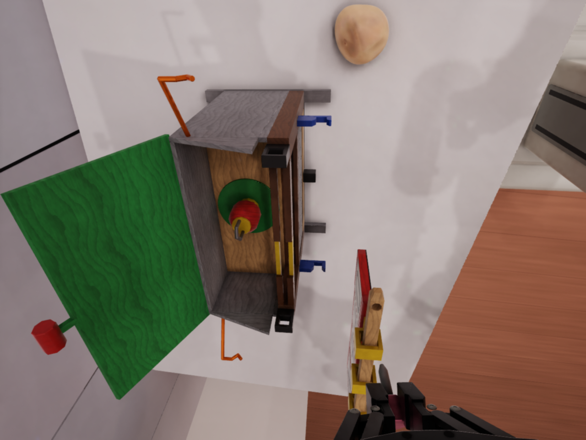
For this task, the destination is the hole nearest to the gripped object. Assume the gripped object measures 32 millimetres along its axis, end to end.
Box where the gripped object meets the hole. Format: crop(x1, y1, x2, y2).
crop(280, 260, 460, 440)
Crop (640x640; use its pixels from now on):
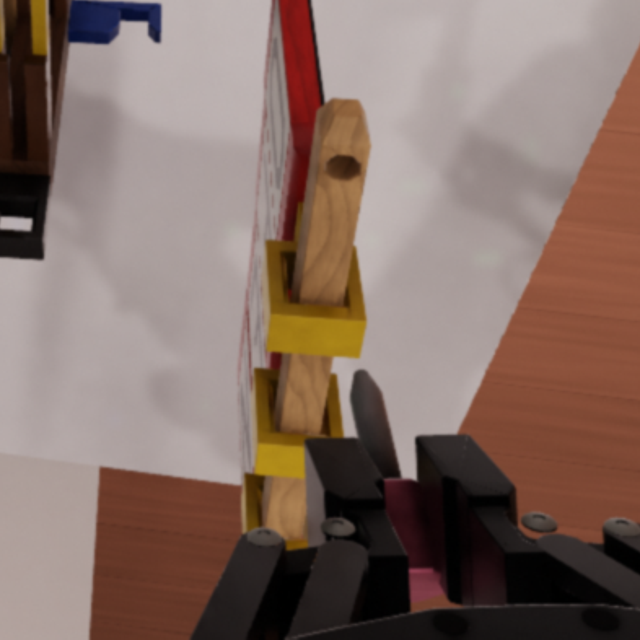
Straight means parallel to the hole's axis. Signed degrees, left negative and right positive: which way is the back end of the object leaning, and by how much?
+5°
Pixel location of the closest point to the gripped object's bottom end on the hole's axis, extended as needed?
[366, 335]
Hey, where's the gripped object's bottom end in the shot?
[360, 371]
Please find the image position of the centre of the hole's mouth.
[342, 168]
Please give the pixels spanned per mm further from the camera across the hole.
3.8
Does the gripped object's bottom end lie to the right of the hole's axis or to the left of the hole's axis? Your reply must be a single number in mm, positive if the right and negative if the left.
-1.8
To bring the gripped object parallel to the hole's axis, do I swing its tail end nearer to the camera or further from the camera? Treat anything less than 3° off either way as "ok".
nearer
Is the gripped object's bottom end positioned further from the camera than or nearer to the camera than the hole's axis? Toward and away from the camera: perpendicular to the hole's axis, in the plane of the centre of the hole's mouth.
further
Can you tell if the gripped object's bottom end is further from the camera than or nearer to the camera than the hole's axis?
further
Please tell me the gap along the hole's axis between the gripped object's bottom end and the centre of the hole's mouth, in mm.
35.3
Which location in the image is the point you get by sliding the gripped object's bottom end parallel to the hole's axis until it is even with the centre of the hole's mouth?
[337, 202]
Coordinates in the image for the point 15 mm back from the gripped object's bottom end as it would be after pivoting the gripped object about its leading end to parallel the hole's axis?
[372, 459]
